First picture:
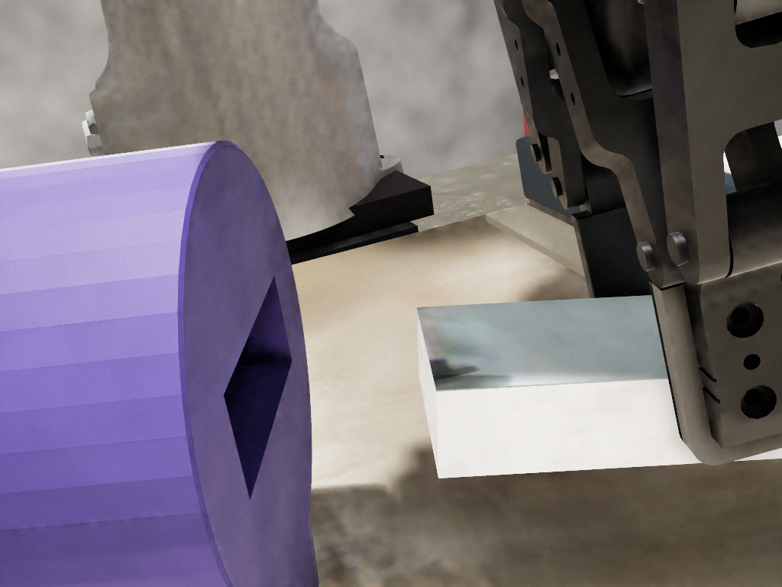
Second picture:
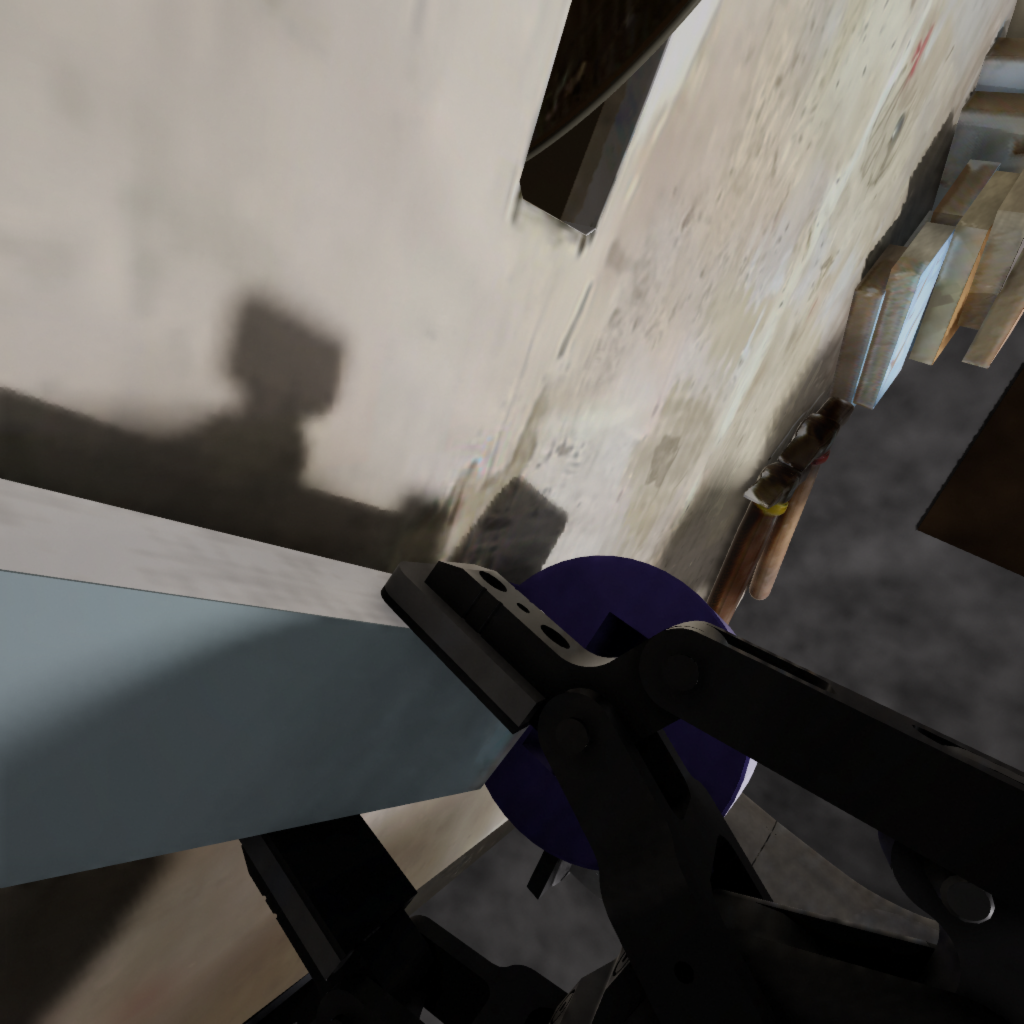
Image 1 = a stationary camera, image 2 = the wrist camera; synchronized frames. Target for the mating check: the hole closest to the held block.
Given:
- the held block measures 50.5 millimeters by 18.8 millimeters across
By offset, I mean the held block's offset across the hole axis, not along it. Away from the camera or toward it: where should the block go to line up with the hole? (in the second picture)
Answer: Toward it
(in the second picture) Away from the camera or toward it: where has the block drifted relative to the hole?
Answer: Away from it
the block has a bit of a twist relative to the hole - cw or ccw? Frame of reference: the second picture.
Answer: cw
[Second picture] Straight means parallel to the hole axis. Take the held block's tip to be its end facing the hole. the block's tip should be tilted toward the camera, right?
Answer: no
